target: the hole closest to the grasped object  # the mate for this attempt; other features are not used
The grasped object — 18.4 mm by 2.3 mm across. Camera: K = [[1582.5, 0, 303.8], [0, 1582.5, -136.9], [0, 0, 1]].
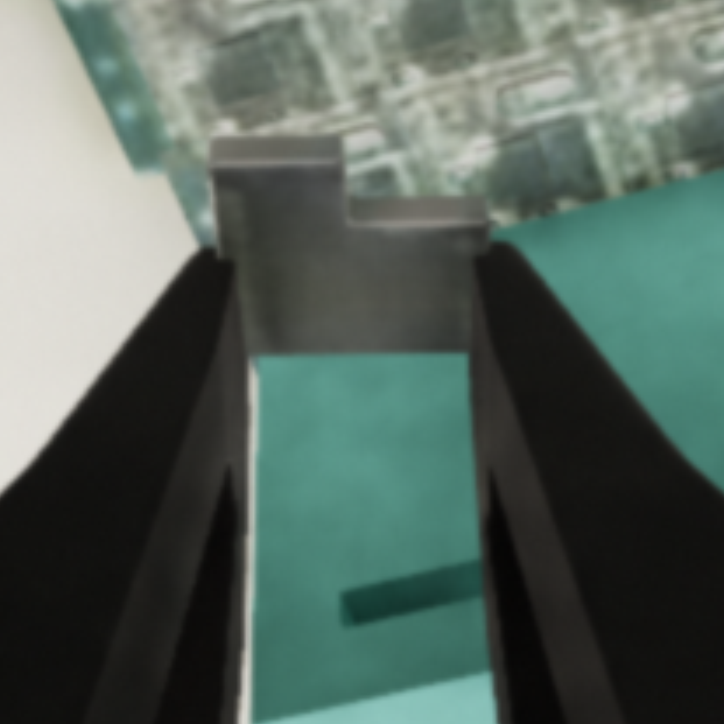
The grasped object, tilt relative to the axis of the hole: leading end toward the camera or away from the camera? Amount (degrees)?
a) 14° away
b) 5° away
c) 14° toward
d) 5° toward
a

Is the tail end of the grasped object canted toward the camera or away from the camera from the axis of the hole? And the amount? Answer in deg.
Toward, 14°

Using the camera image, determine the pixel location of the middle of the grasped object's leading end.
(358,343)

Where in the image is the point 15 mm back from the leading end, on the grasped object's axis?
(351,202)

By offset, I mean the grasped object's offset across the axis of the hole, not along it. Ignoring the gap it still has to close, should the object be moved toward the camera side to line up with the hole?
No

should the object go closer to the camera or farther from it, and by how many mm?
farther from the camera, 1.7 mm

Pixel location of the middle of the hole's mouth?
(457,582)

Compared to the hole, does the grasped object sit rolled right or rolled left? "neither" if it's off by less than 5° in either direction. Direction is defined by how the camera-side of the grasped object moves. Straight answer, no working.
neither

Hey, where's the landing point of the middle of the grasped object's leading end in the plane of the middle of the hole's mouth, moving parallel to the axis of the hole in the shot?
(460,600)

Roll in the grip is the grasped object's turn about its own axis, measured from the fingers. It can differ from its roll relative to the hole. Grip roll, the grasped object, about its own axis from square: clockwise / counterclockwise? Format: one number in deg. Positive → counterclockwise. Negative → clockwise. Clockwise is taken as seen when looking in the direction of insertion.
0

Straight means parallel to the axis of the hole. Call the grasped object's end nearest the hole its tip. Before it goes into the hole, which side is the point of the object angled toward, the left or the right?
It's angled toward the left.

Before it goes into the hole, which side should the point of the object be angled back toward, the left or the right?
It should be angled back toward the right.

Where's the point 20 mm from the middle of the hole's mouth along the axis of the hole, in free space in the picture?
(386,402)

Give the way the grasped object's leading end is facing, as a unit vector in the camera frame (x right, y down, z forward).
[0.05, 0.80, 0.59]

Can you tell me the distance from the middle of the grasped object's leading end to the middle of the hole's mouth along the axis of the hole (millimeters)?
27.6 mm

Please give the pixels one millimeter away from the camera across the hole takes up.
10.3
